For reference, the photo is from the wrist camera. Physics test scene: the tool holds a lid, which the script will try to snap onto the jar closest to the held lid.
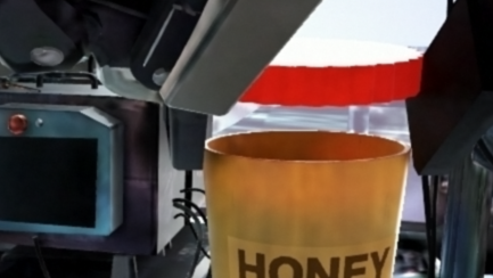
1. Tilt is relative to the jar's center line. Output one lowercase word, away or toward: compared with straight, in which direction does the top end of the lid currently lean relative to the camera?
toward

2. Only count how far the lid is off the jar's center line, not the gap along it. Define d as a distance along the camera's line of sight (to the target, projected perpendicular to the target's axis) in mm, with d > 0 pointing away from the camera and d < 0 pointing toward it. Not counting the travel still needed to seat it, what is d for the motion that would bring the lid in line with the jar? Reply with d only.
-4

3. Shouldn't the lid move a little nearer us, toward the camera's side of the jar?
Yes
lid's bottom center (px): (302, 85)
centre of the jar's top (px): (303, 143)
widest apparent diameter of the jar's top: 211 px
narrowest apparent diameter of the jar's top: 32 px
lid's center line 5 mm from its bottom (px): (303, 62)
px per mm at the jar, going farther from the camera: 0.7
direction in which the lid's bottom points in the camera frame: [0.01, 0.95, 0.31]
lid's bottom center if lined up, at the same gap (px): (305, 87)
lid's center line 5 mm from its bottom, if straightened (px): (303, 62)
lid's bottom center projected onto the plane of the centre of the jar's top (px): (300, 140)
